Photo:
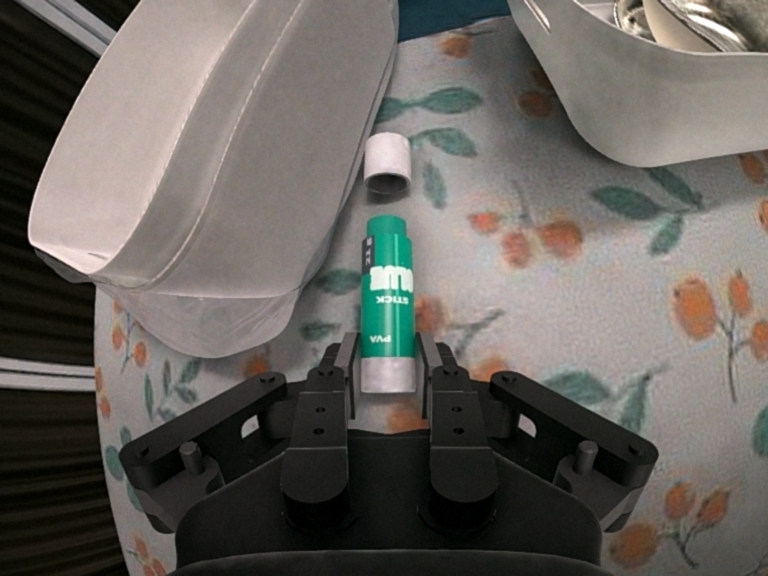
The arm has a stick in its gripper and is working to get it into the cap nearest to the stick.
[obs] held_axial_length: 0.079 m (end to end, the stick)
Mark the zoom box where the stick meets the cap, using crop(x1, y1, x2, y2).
crop(170, 110, 470, 410)
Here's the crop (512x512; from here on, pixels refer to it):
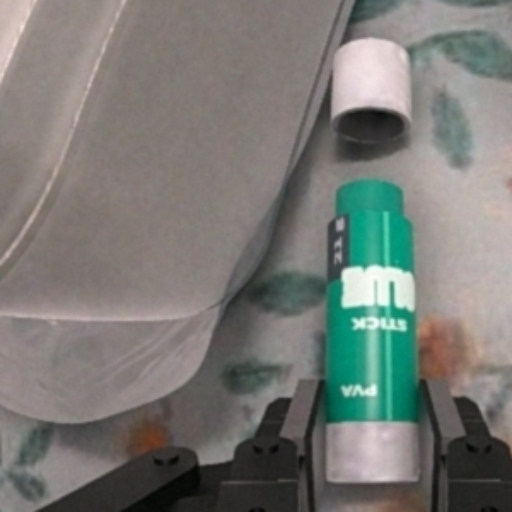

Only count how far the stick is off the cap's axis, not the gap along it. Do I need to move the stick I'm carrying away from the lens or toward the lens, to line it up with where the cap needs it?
I need to move it away from the lens.

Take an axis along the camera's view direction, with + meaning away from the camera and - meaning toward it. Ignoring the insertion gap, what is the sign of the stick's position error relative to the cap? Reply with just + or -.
-

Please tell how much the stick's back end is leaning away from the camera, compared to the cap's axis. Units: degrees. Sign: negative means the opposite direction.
-4

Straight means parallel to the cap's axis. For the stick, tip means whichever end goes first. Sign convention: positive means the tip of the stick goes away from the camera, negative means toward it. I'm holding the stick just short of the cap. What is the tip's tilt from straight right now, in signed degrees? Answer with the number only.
4

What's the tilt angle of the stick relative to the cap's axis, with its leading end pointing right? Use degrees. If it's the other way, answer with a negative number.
-1
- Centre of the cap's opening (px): (370, 126)
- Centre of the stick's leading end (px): (369, 194)
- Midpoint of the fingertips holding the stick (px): (372, 424)
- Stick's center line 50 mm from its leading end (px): (371, 368)
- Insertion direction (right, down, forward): [0.02, -0.98, 0.19]
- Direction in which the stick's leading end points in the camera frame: [-0.01, -0.96, 0.27]
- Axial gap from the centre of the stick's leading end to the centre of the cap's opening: 23.1 mm
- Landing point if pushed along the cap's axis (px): (370, 122)
